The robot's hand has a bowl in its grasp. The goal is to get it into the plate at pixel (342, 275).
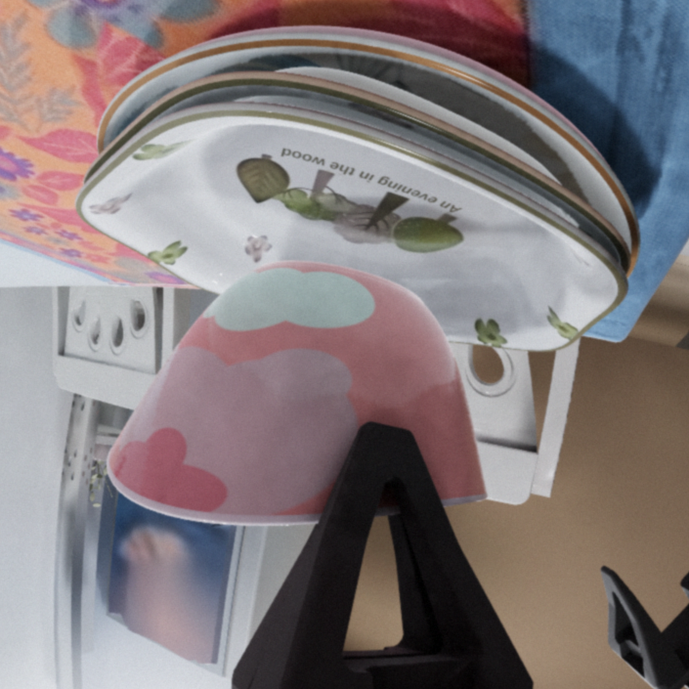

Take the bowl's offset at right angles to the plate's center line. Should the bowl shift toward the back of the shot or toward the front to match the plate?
Toward the front

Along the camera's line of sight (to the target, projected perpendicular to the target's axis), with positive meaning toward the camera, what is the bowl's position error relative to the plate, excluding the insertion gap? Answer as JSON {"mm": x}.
{"mm": -11.3}
